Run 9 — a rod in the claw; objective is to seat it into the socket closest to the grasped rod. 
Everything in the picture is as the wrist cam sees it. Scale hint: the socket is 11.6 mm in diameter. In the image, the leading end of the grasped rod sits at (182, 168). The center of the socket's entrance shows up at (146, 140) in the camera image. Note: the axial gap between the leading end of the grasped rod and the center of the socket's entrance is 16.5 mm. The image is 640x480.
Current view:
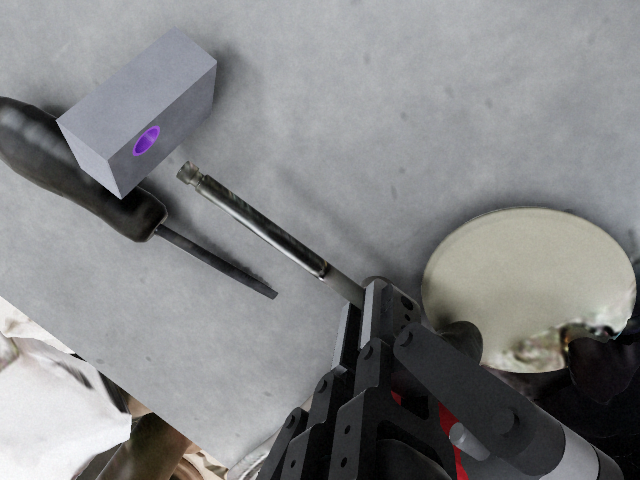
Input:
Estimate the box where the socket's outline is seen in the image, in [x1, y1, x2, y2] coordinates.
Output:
[135, 128, 157, 153]
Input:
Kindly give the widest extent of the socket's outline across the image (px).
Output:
31 px
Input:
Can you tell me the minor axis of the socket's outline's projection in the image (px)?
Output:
12 px
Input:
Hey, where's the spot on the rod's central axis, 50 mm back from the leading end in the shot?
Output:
(289, 245)
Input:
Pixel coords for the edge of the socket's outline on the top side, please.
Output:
(156, 129)
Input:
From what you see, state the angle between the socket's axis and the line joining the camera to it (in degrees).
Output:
70°
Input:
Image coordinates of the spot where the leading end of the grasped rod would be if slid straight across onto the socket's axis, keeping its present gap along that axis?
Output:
(181, 169)
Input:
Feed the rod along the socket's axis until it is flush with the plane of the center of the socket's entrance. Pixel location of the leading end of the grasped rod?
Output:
(146, 140)
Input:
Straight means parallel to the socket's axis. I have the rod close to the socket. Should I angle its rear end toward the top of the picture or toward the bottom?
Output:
Bottom
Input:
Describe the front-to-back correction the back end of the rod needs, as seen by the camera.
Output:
Leaning toward the camera
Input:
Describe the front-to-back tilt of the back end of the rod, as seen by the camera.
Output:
Leaning away from the camera
